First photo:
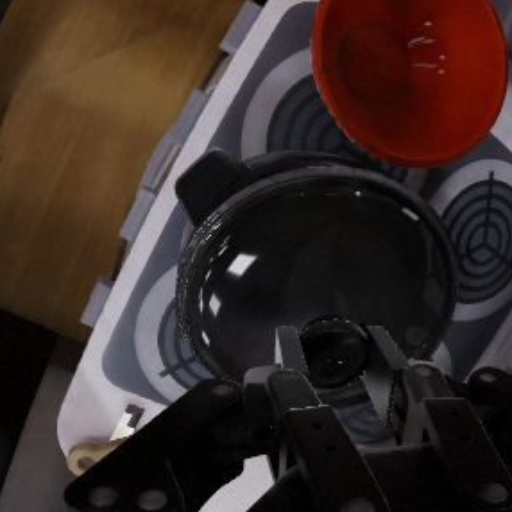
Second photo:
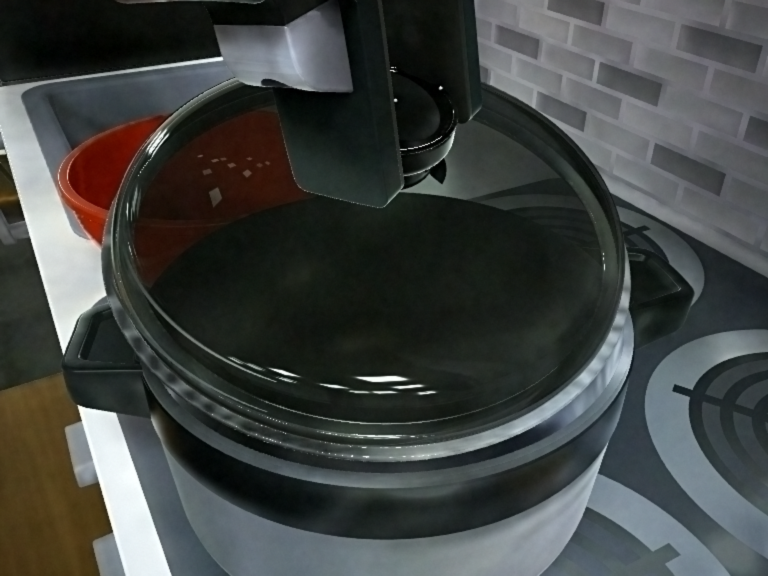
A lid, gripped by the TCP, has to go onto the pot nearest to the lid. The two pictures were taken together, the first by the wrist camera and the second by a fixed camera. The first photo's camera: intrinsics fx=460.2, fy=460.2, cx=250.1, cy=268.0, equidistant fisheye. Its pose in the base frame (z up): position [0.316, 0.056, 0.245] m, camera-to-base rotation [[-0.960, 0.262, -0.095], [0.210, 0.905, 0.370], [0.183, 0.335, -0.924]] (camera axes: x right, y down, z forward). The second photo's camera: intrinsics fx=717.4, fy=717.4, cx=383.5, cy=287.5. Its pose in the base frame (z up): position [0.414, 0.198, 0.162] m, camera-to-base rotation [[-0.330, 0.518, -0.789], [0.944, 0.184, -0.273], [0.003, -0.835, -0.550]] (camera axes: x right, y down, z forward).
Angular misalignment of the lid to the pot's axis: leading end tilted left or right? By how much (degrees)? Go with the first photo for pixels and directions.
Right, 10.3°
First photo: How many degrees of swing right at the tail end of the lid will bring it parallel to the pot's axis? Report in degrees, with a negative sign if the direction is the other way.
10.3
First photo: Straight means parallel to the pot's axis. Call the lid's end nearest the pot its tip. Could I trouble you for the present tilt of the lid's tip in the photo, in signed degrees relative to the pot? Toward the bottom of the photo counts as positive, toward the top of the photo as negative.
-12.0°
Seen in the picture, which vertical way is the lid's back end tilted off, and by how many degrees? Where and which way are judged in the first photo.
Down, 12.0°
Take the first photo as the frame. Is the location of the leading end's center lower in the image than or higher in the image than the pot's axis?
Higher
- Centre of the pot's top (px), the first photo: (309, 288)
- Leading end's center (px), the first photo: (321, 303)
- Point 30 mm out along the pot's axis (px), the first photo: (331, 316)
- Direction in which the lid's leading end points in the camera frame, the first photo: [0.00, -0.53, 0.85]
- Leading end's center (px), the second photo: (372, 232)
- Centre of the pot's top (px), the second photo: (377, 297)
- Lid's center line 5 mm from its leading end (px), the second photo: (373, 217)
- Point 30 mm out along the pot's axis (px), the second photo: (377, 189)
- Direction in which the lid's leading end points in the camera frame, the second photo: [-0.09, 0.66, 0.75]
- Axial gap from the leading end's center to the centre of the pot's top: 18.9 mm
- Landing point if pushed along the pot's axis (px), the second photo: (372, 298)
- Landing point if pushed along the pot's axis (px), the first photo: (307, 286)
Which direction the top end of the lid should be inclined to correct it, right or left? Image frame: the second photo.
It should be inclined to the left.
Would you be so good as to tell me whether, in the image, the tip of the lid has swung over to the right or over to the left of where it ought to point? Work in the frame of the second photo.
It has swung 4.6° over to the left.
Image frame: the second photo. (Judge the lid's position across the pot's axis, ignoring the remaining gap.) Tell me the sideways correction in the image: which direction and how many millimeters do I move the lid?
Right, 1.3 mm
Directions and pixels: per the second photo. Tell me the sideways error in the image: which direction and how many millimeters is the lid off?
Left, 1.3 mm
